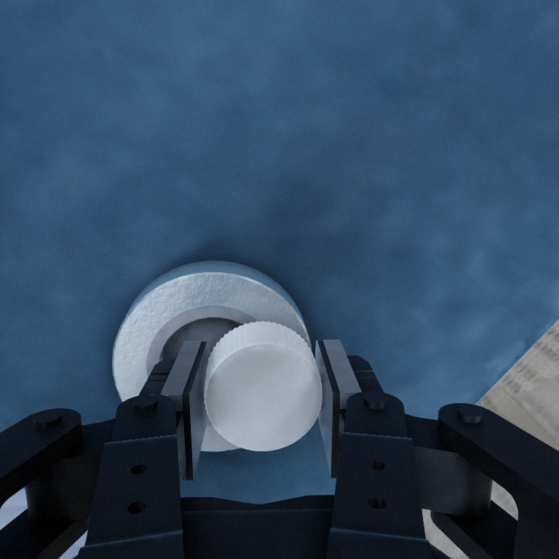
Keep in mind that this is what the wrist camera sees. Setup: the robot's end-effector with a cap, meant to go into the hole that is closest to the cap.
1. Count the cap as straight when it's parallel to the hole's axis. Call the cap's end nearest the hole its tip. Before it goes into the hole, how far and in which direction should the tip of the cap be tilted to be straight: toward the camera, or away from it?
6° toward the camera
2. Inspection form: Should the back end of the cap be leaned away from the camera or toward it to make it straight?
The back end should be leaned 6° away from the camera.
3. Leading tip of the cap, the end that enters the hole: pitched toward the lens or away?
Away
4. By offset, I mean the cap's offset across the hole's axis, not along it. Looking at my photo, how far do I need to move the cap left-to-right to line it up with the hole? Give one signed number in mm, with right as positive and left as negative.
-14.7 mm
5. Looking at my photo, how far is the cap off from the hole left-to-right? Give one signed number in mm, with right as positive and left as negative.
+14.7 mm
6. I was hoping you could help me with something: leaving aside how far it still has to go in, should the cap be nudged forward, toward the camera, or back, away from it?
back
